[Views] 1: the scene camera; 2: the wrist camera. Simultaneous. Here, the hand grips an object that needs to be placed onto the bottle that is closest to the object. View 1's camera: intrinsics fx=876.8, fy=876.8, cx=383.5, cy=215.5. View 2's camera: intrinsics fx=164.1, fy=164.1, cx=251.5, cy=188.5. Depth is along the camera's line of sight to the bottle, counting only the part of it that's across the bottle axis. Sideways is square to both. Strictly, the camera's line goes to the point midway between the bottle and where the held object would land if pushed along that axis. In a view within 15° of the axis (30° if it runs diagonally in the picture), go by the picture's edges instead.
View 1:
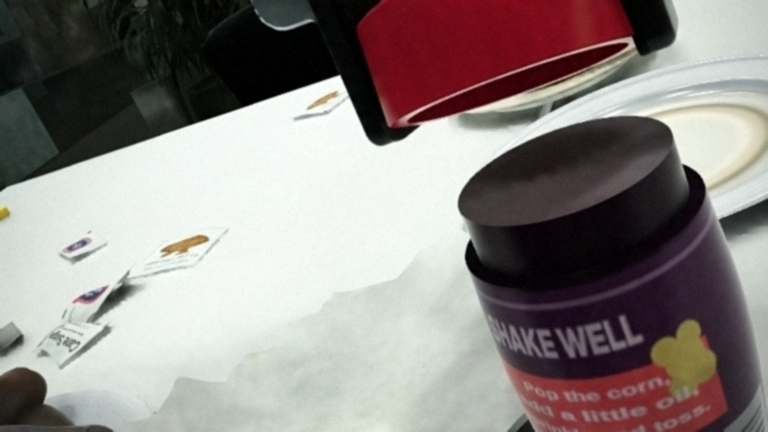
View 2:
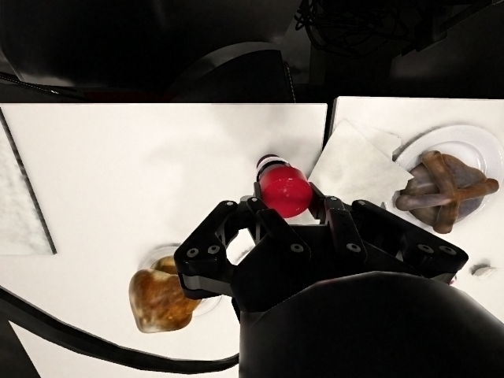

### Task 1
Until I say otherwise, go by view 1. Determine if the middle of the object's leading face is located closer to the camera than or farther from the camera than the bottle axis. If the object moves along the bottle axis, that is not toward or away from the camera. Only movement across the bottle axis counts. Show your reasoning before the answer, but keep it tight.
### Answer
View 1: leading end at (515, 85), bottle at (560, 167)
View 2: leading end at (282, 187), bottle at (277, 182)
Let g be the gap along the axis, d the offset away from view 1's camera, and s the offset to the right in view 1
s ≈ -2.6 mm
In view 1 it looks 17.2 mm out along the axis: 0.93 g + 0.38 d = 17.2
In view 2 it looks 6.7 mm out along the axis: 0.26 g + 0.94 d - 0.22 s = 6.7
Solving: g = 17.8 mm, d = 1.6 mm
Final answer: farther

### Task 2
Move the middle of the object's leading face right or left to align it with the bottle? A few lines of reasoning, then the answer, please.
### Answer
Leading end at (515, 85), bottle at (560, 167)
Gap along the axis ≈ 17.9 mm
Pushed straight on, it lands at (547, 169)
Its miss has a component of 13.7 px left
Scale that way ≈ 5.33 px/mm
Offset = 13.7 / 5.33 = 2.6 mm
Final answer: right

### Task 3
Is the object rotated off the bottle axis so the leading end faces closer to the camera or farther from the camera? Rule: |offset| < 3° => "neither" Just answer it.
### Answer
closer
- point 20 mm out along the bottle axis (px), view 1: (525, 71)
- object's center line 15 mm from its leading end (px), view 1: (490, 8)
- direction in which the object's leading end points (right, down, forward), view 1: [0.32, 0.95, 0.00]
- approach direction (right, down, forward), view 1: [0.39, 0.85, 0.35]
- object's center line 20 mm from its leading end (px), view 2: (286, 200)
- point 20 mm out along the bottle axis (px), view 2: (279, 187)
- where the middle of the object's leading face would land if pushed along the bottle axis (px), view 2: (280, 183)

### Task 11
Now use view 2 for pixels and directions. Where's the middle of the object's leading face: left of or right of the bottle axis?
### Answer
right
